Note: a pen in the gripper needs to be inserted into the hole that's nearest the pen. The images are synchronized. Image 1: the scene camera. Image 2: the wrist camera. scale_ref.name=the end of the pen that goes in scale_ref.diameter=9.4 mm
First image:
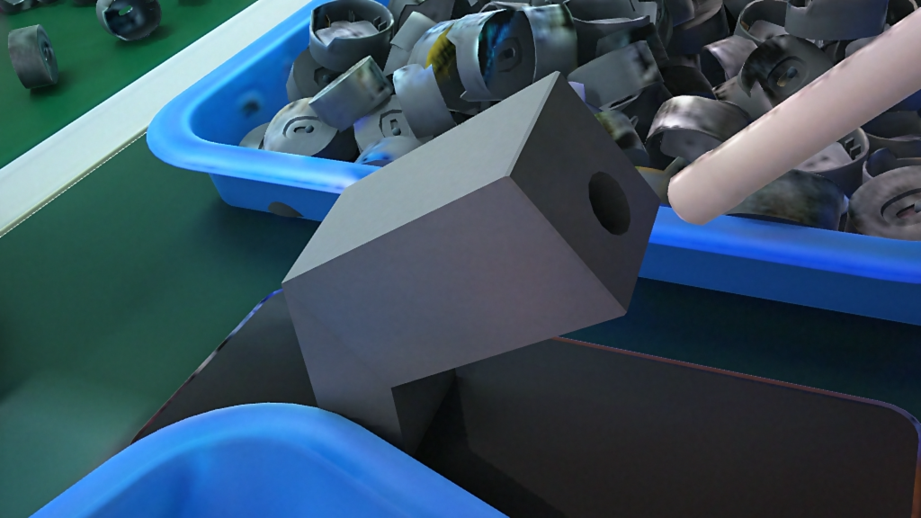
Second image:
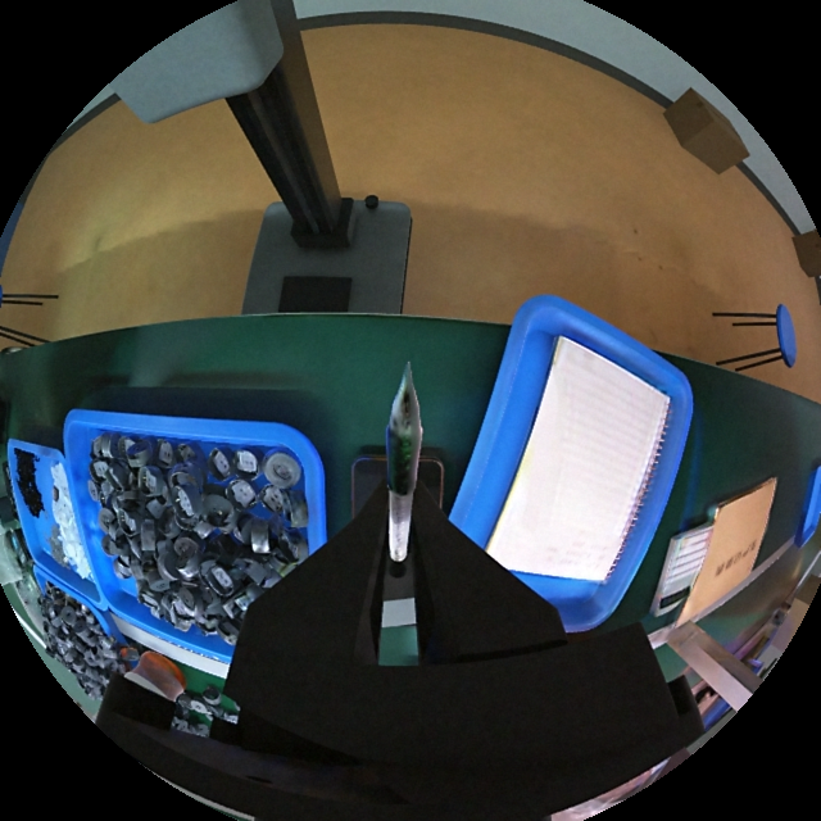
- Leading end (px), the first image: (683, 204)
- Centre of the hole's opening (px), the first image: (609, 203)
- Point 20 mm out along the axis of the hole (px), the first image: (717, 159)
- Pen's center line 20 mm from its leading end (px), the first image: (787, 135)
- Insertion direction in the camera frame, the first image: [-0.70, 0.29, 0.66]
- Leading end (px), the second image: (398, 554)
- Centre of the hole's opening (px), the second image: (397, 569)
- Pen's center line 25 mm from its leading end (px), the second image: (398, 540)
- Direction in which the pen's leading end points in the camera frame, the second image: [-0.05, 0.69, 0.72]
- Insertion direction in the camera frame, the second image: [-0.06, 0.82, 0.57]
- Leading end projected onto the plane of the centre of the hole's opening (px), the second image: (397, 562)
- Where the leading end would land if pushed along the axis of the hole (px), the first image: (625, 226)

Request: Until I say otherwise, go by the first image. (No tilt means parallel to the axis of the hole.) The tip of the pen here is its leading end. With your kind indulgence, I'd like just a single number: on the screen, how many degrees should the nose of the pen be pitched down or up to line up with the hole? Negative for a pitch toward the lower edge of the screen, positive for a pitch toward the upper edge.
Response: +11°

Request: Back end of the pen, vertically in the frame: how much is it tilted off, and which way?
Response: 11°, up

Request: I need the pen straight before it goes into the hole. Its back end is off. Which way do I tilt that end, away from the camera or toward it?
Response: Away from the camera.

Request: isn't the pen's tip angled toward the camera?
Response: no

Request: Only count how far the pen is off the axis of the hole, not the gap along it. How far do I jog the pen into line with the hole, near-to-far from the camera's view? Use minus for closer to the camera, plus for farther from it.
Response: -2 mm

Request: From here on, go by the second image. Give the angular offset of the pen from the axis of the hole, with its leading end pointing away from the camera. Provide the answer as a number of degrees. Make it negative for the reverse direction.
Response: 11

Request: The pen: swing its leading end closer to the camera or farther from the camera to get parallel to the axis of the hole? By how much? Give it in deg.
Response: 11° closer
